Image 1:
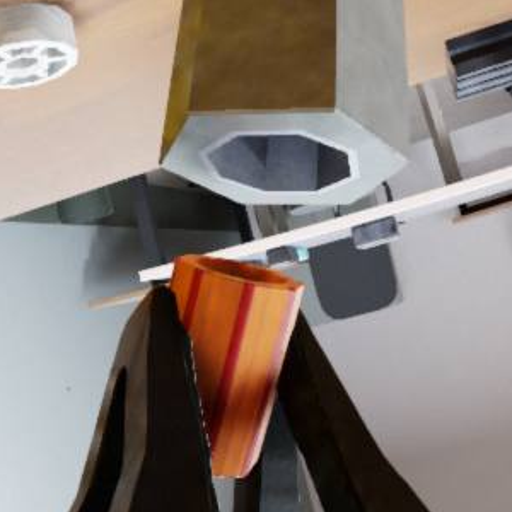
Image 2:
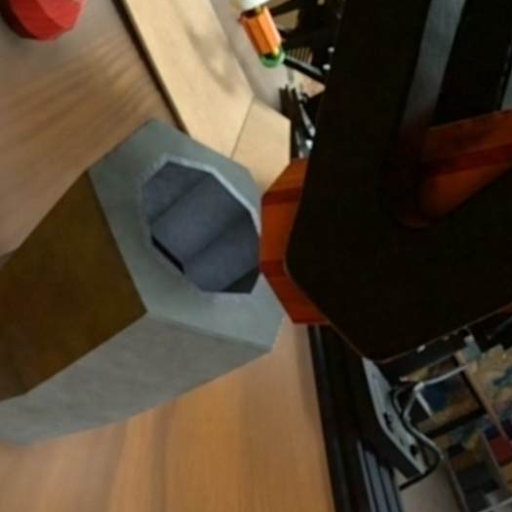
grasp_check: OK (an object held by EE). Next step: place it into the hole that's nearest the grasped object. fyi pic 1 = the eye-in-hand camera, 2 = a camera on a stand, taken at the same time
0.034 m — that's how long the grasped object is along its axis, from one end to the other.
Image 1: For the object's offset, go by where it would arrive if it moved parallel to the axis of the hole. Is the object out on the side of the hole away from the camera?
Yes
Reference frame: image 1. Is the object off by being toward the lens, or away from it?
Away from the lens, 10.3 mm.
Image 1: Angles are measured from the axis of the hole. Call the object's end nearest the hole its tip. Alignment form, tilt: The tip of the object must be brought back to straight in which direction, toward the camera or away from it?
The tip must be brought back 23.0° away from the camera.
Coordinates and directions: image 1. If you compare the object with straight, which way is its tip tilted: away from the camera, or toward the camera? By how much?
Toward the camera, 23.0 degrees
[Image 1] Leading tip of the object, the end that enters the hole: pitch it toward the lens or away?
Away
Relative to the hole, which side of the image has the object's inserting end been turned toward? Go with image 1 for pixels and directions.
Right
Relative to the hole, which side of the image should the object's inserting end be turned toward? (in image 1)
Left
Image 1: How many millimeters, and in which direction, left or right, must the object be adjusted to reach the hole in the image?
5.1 mm, right
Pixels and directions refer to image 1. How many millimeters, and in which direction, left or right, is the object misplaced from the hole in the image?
5.1 mm, left
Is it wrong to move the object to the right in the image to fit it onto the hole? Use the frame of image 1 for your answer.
No
